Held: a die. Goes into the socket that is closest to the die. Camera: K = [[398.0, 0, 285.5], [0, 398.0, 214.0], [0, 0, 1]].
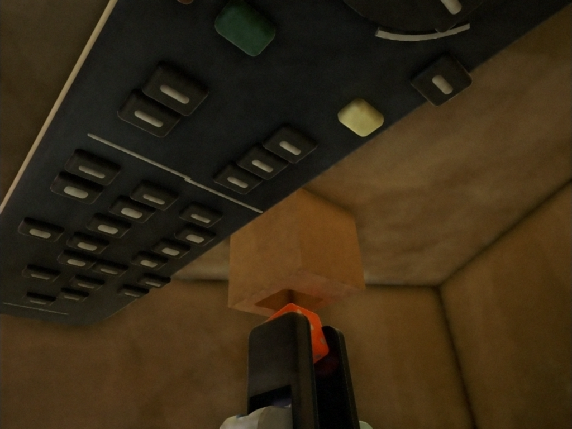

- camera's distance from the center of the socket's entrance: 13.8 cm
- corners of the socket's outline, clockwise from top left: x=252, y=304, x=285, y=287, x=325, y=299, x=291, y=314
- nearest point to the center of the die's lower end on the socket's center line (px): x=289, y=314
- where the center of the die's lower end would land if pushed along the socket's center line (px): x=288, y=307
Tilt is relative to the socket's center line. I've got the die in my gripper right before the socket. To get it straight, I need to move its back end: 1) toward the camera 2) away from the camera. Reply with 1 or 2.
2
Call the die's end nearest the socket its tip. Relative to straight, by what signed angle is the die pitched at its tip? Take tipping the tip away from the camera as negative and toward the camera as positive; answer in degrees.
-14°
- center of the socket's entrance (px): x=288, y=302
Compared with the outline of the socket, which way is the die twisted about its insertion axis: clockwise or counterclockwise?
It's twisted clockwise.
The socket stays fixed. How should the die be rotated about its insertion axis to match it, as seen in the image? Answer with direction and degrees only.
counterclockwise 8 degrees
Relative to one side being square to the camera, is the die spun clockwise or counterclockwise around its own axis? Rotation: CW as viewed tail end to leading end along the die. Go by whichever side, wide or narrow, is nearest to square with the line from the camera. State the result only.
counterclockwise
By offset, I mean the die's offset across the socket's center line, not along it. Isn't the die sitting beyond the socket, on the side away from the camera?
Yes
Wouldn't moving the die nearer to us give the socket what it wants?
Yes
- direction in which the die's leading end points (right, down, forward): [-0.23, -0.66, 0.72]
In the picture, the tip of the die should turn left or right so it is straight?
right
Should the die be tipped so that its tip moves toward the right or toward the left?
Its tip should move toward the right.
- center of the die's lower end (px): x=288, y=319
